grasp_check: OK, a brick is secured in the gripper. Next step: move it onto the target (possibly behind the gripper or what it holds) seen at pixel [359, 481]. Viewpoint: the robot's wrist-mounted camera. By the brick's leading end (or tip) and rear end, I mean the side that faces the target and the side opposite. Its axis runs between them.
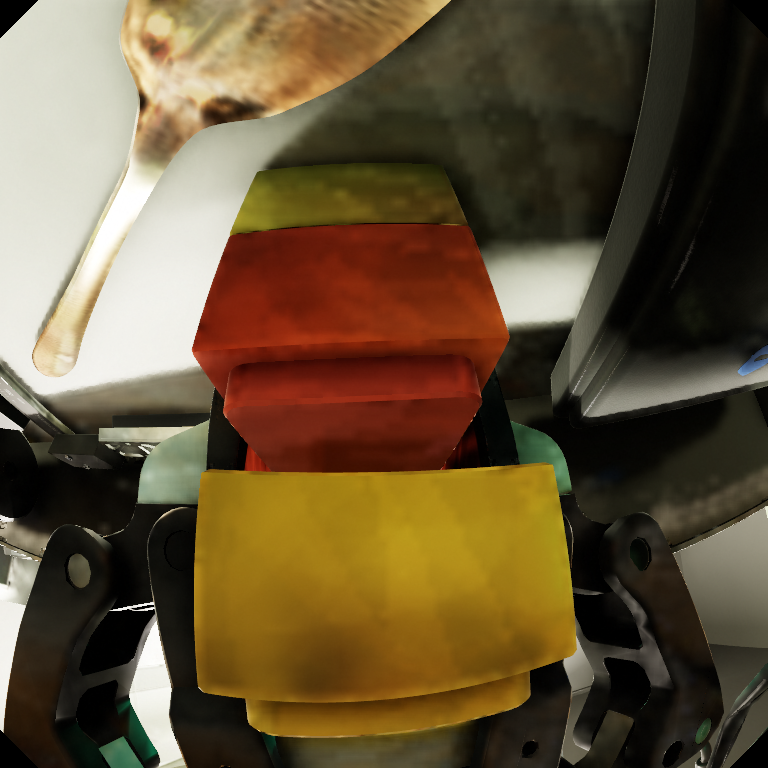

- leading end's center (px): (361, 520)
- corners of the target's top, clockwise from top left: (209, 404), (495, 392), (418, 507), (307, 512)
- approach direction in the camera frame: [-0.07, -0.86, 0.50]
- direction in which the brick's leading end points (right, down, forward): [-0.06, -0.87, 0.48]
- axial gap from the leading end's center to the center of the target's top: 6.3 mm
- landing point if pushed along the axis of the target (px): (359, 484)
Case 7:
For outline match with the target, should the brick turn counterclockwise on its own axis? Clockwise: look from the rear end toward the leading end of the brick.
yes
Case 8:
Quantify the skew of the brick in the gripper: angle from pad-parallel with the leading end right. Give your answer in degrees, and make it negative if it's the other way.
-1
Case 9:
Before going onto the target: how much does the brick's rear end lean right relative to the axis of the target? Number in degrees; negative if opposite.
-1
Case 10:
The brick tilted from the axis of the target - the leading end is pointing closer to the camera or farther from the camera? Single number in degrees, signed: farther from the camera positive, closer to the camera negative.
-1
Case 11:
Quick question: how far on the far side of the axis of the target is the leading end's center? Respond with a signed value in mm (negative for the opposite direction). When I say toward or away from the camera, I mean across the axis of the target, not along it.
2.0
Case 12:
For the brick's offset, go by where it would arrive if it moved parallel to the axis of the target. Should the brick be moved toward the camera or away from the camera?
toward the camera
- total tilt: 1°
